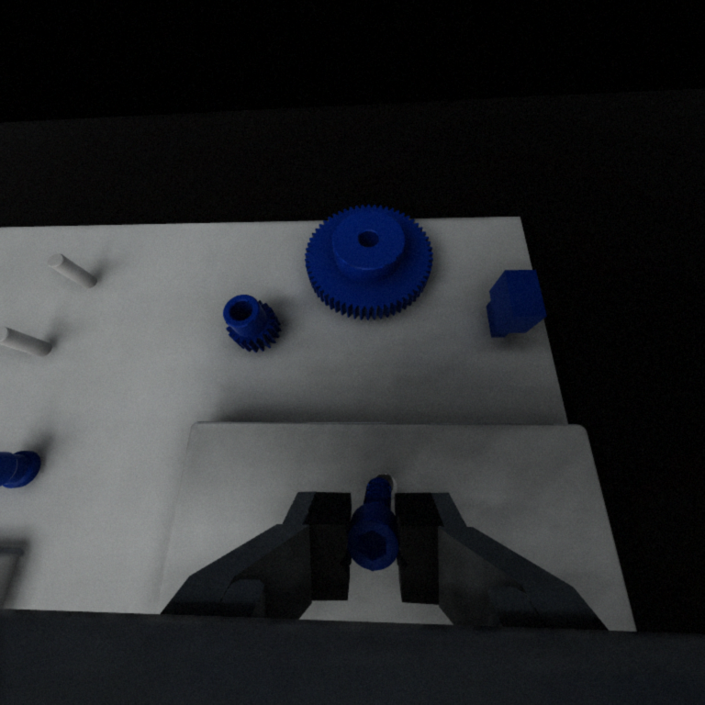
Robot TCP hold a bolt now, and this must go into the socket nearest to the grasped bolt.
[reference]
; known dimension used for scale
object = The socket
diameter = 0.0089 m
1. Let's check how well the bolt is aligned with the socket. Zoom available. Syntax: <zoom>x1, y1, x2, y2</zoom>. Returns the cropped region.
<zoom>320, 430, 430, 540</zoom>
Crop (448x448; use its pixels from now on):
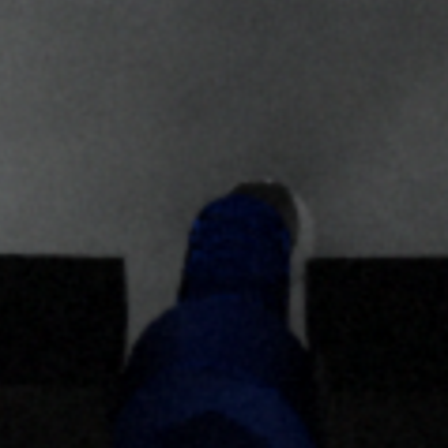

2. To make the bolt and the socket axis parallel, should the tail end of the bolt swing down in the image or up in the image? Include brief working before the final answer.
Leading end at (240, 240)
20 mm back along its center line: (222, 389)
If it were straight, that would be at (254, 268)
The difference has a component of 124.7 px down in the image
At about 16.92 px/mm, that's 124.7 / 16.92 = 7.4 mm
Its tail end leans asin(7.4 / 20) = 22° that way, so its leading end points up in the image
=> Up

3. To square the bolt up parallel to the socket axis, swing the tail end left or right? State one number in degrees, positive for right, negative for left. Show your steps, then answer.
Leading end at (240, 240)
20 mm back along its center line: (222, 389)
If it were straight, that would be at (254, 268)
The difference has a component of 33.8 px left
At about 15.23 px/mm, that's 33.8 / 15.23 = 2.2 mm
Its tail end leans asin(2.2 / 20) = 6° that way, so its leading end points right
=> +6

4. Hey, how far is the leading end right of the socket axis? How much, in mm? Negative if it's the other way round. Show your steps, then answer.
Leading end at (240, 240), socket at (262, 236)
Gap along the axis ≈ 6.5 mm
Pushed straight in, it lands at (237, 232)
Its miss has a component of 25.1 px left
Scale that way ≈ 11.56 px/mm
Offset = 25.1 / 11.56 = 2.2 mm
=> -2.2

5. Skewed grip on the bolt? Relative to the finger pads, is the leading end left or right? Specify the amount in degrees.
Right, 5°
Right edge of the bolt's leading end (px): (291, 243)
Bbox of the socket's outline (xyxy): [209, 180, 314, 293]
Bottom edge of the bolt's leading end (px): (243, 289)
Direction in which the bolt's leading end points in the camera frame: [0.15, -0.03, 0.99]
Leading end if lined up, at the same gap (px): (267, 243)
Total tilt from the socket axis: 23°
